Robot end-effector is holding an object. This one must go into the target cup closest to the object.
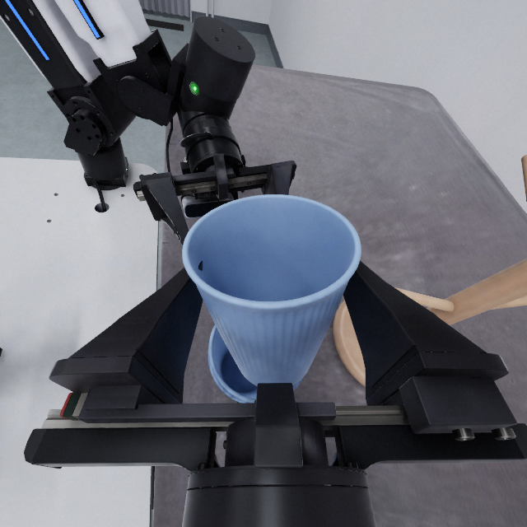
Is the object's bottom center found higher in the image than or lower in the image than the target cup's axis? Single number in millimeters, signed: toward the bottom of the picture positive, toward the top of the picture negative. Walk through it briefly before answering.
Bottom at (273, 352), target cup at (260, 346)
Gap along the axis ≈ 17.6 mm
Pushed straight in, it lands at (268, 356)
Its miss has a component of 10.5 px toward the bottom of the picture
Scale that way ≈ 1.28 px/mm
Offset = 10.5 / 1.28 = 8.2 mm
So: +8.2
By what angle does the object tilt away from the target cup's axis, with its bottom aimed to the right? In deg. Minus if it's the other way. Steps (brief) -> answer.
Bottom at (273, 352)
50 mm back along its center line: (272, 310)
If it were straight, that would be at (292, 333)
The difference has a component of 17.9 px to the left
At about 1.62 px/mm, that's 17.9 / 1.62 = 11.0 mm
Its tail end leans asin(11.0 / 50) = 13° that way, so its bottom points to the right
So: +13
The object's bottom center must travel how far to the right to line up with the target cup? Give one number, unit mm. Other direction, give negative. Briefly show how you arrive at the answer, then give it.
Bottom at (273, 352), target cup at (260, 346)
Gap along the axis ≈ 17.6 mm
Pushed straight in, it lands at (268, 356)
Its miss has a component of 8.0 px to the right
Scale that way ≈ 1.22 px/mm
Offset = 8.0 / 1.22 = 6.6 mm
So: -6.6
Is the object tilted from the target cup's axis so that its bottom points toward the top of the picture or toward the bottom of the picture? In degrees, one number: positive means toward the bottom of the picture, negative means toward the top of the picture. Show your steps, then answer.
Bottom at (273, 352)
50 mm back along its center line: (272, 310)
If it were straight, that would be at (292, 333)
The difference has a component of 23.5 px toward the top of the picture
At about 1.62 px/mm, that's 23.5 / 1.62 = 14.5 mm
Its tail end leans asin(14.5 / 50) = 17° that way, so its bottom points toward the bottom of the picture
So: +17
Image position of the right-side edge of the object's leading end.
(311, 349)
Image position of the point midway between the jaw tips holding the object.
(270, 255)
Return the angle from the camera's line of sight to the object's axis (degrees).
29 degrees
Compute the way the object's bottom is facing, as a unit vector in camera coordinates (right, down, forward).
[0.04, 0.73, 0.68]
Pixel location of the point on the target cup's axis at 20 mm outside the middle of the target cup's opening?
(265, 339)
